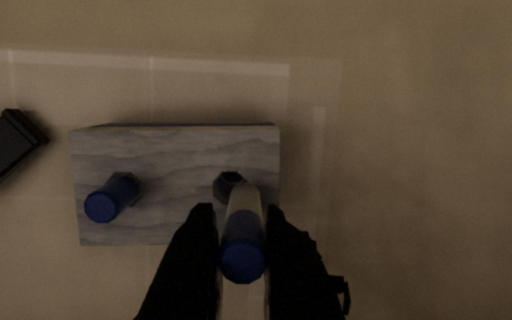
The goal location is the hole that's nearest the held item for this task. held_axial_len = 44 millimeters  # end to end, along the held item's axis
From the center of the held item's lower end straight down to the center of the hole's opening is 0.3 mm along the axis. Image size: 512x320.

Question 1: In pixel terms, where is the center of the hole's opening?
[230, 188]
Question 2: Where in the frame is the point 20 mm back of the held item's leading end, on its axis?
[244, 217]
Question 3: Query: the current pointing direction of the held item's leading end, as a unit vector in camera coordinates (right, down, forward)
[-0.02, -0.16, 0.99]
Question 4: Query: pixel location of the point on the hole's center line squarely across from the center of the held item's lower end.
[230, 188]
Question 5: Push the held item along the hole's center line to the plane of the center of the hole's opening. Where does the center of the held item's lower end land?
[245, 195]
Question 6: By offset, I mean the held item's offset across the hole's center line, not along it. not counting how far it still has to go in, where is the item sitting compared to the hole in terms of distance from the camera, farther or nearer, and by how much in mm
farther, 2 mm
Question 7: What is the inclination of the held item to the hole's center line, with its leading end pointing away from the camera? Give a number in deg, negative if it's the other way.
1
